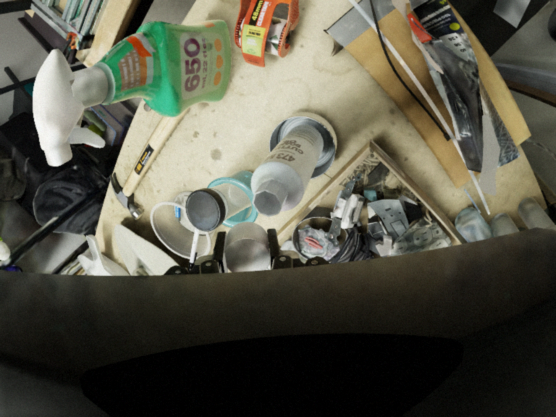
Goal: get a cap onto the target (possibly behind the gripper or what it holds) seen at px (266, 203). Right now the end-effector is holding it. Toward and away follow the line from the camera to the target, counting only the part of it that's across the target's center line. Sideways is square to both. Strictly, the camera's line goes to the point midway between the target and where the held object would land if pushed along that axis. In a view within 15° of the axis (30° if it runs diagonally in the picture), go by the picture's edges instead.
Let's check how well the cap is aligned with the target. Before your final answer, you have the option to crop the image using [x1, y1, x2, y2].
[180, 160, 310, 290]
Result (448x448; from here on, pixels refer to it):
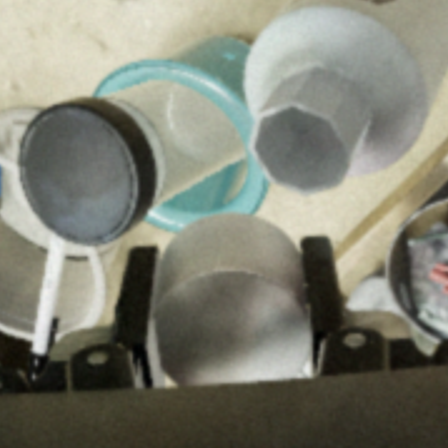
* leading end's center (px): [231, 277]
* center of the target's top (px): [298, 150]
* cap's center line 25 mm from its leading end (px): [231, 339]
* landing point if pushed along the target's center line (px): [288, 184]
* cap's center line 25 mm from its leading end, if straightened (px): [187, 351]

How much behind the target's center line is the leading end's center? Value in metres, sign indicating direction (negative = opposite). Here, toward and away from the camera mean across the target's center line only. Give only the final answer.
+0.0109

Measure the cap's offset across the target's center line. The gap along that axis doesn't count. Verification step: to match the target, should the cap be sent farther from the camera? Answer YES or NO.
NO

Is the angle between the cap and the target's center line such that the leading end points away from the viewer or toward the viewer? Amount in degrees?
away, 18°

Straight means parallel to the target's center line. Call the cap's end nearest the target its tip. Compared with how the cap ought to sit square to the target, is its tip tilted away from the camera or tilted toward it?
Away from the camera

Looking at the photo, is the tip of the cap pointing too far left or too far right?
It's pointing too far left.

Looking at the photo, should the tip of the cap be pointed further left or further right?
It should be pointed further right.
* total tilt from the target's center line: 23°
